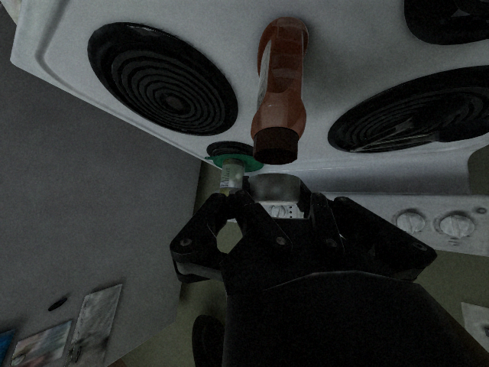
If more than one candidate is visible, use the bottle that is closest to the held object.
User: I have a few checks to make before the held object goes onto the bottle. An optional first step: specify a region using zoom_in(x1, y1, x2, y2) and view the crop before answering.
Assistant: zoom_in(230, 120, 330, 220)
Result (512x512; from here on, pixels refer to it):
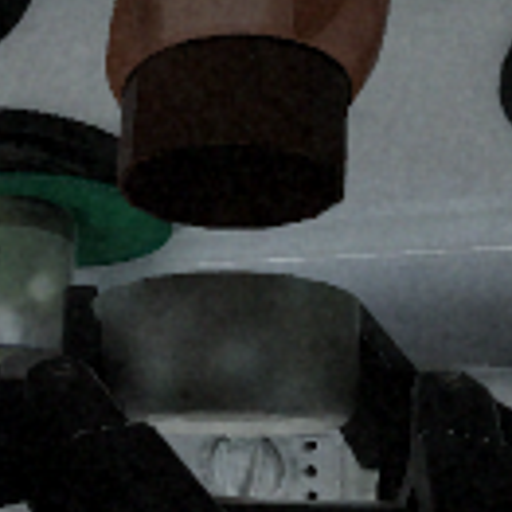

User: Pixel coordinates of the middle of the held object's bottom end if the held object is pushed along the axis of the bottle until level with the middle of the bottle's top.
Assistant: (227, 197)

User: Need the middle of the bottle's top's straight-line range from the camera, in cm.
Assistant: 16.2 cm

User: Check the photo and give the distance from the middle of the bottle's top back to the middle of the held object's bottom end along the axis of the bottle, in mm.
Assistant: 24.8 mm

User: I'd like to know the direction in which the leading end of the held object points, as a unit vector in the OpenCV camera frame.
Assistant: [0.05, -0.97, 0.23]

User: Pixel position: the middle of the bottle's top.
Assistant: (228, 192)

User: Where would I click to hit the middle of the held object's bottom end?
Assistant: (220, 309)

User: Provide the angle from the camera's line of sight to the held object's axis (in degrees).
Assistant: 75 deg

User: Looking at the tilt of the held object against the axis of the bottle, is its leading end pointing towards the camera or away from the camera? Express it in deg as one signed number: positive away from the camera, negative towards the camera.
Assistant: 1

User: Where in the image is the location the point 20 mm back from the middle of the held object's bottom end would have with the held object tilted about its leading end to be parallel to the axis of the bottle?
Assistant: (214, 405)

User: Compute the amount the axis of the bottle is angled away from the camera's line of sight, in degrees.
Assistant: 67 deg

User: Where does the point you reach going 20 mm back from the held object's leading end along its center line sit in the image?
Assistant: (220, 405)

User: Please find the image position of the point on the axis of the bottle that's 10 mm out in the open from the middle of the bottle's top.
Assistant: (225, 237)
